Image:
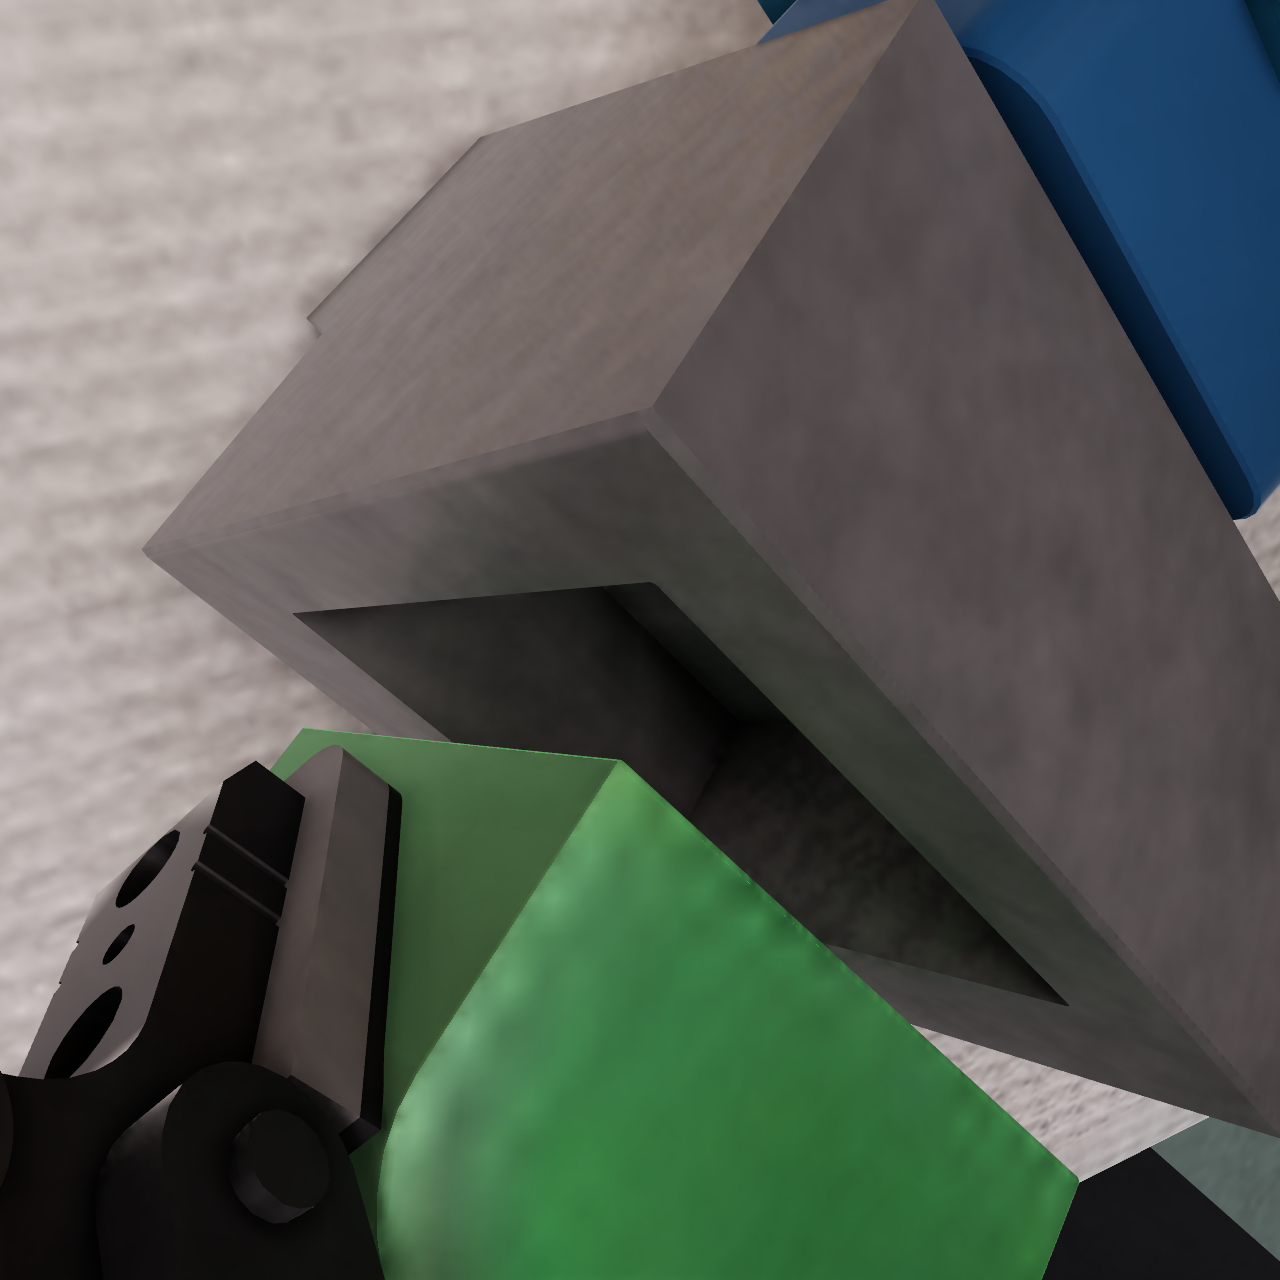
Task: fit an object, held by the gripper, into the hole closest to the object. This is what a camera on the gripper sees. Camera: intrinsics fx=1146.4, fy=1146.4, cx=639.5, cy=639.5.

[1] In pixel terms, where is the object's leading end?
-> (648, 926)
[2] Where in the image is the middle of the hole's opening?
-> (648, 793)
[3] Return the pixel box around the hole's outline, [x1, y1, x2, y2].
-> [291, 581, 1071, 1007]
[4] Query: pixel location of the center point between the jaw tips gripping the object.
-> (557, 1037)
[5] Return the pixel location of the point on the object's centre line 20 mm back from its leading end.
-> (538, 1112)
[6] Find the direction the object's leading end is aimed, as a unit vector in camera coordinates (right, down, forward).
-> [0.51, -0.77, 0.38]
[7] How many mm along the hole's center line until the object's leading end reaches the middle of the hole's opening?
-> 11.8 mm
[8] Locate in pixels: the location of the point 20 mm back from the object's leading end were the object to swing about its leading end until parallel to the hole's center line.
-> (547, 1118)
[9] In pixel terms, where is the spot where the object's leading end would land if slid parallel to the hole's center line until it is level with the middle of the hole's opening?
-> (701, 825)
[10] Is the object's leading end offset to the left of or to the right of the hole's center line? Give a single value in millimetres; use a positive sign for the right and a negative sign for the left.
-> +6.4
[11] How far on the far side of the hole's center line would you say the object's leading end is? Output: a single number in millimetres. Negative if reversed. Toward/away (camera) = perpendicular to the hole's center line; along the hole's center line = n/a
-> +0.5
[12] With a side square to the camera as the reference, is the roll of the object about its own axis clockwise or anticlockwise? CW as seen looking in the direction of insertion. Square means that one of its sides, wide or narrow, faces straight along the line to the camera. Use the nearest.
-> Clockwise
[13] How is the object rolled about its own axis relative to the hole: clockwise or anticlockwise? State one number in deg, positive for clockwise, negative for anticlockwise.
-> -3
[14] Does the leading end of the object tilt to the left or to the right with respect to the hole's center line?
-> Right
